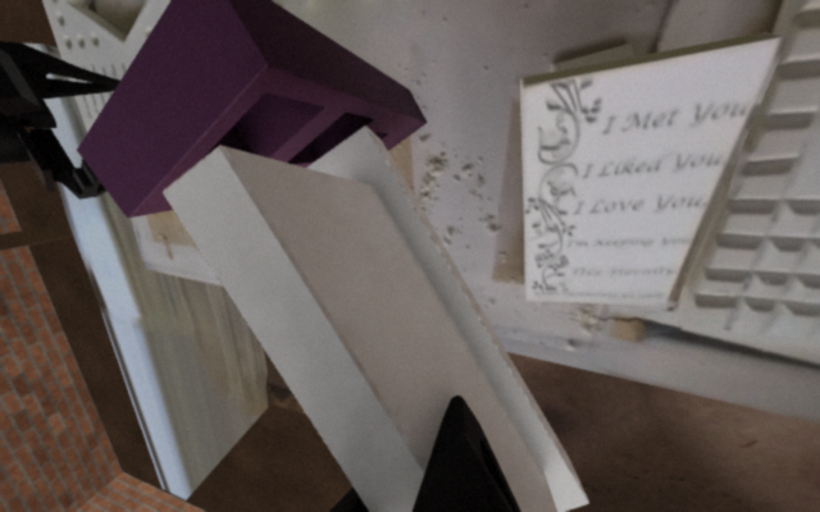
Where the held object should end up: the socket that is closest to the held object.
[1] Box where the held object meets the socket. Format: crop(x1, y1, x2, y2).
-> crop(200, 50, 520, 370)
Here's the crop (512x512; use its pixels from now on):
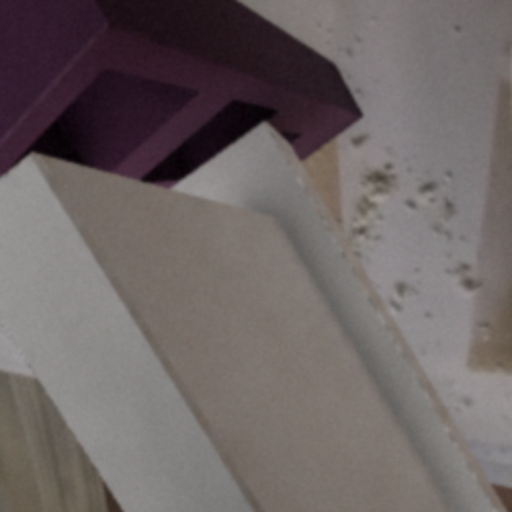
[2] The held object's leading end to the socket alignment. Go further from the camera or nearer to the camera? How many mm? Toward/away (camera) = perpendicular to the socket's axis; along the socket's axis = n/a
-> Hard to tell from this view: somewhere between 7.0 mm nearer and 3.0 mm further. A closer look or another angle would help.
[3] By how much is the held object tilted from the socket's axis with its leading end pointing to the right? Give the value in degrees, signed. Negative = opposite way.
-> 0
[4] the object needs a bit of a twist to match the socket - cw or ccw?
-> ccw
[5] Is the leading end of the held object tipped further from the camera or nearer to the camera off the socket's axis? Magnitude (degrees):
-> 5 degrees further
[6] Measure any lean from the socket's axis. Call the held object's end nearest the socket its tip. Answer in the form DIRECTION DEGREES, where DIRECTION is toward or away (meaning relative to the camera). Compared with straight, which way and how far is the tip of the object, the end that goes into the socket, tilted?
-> away 5
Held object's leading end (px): (229, 166)
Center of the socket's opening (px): (210, 145)
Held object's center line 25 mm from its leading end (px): (262, 222)
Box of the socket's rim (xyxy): [135, 99, 279, 183]
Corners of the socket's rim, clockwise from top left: (135, 183), (233, 99), (279, 110), (193, 179)
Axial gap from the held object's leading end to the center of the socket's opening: 9.9 mm
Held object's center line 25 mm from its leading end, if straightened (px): (263, 222)
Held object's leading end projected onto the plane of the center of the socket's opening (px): (215, 143)
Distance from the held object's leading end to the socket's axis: 2.0 mm
